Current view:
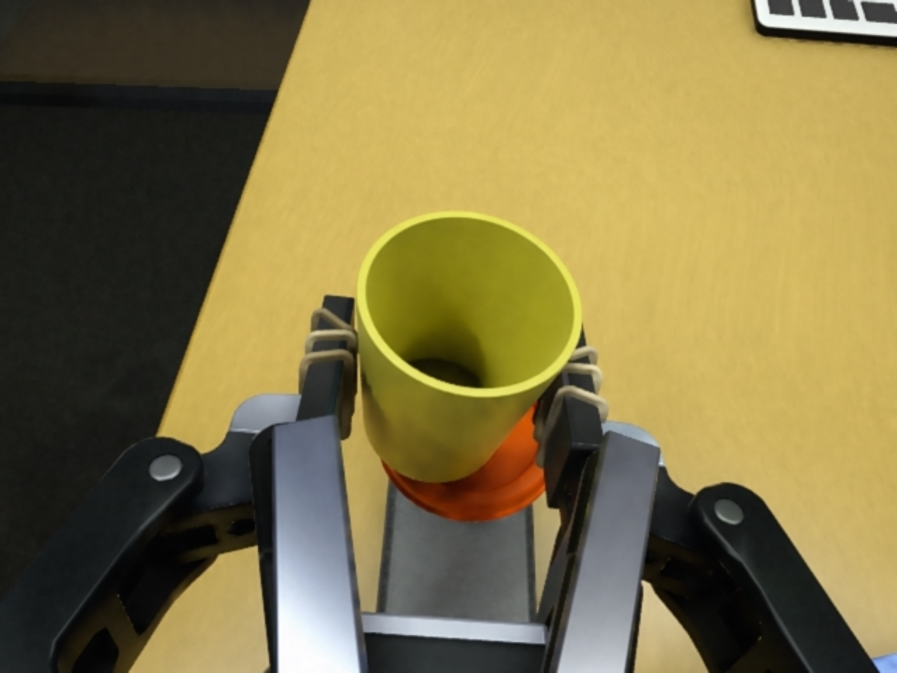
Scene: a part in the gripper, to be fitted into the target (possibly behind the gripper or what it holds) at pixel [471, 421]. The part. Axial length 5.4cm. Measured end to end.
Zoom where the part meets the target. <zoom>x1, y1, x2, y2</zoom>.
<zoom>280, 250, 630, 600</zoom>
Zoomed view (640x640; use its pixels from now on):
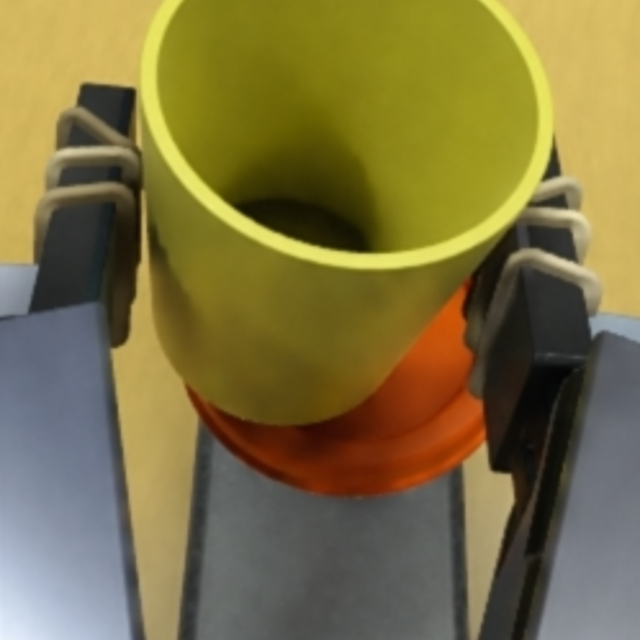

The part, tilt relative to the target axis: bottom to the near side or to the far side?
far side

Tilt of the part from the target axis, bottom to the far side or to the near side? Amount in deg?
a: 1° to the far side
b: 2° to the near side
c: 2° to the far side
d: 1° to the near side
c

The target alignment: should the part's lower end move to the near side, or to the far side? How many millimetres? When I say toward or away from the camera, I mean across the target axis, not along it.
2.6 mm to the far side

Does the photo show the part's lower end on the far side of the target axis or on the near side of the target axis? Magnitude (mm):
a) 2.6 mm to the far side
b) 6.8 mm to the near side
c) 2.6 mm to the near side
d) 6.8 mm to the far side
c

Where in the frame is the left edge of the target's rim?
[216, 314]

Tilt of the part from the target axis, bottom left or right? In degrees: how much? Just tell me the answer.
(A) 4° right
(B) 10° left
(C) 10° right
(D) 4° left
B

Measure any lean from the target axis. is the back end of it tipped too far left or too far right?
right

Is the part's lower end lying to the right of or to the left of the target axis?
left

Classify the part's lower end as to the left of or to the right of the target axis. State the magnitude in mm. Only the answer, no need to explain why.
10.4 mm left

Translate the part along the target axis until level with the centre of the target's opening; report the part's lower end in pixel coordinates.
[280, 330]

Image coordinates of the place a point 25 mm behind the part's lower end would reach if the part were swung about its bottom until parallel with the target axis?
[274, 210]

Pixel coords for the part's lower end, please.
[279, 307]

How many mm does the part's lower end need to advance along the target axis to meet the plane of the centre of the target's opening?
6.8 mm

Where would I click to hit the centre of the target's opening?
[350, 314]

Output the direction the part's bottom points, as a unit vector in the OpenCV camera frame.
[-0.16, 0.55, 0.82]

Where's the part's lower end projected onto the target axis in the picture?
[352, 291]
